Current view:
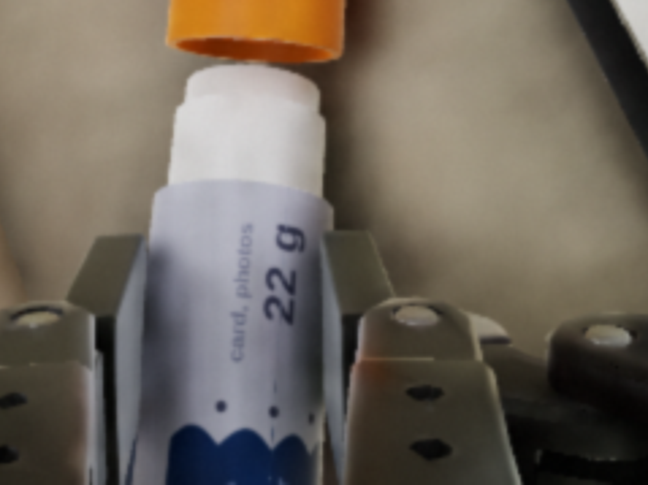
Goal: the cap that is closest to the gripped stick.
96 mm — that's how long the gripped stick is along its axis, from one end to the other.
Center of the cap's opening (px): [254, 50]
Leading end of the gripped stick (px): [253, 89]
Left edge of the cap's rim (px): [175, 45]
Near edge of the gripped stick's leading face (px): [255, 65]
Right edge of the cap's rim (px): [332, 55]
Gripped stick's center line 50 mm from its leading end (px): [224, 434]
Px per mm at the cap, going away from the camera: 0.9
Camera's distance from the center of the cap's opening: 17.3 cm
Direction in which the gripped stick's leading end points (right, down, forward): [0.07, -0.89, 0.45]
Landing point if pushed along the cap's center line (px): [255, 55]
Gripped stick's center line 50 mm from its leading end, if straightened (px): [230, 430]
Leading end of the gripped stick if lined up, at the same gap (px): [251, 86]

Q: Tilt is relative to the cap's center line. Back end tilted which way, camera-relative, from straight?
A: Toward the camera.

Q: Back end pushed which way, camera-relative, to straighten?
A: Away from the camera.

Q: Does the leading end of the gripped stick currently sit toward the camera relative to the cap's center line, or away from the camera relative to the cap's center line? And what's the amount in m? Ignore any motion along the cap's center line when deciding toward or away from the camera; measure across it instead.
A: Can't tell exactly from this view: somewhere between 0.005 m toward and 0.008 m away. A closer look or another angle would help.

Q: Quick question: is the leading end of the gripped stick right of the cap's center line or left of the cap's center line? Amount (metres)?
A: 0.000 m

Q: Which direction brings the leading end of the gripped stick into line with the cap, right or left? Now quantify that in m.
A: 0.000 m
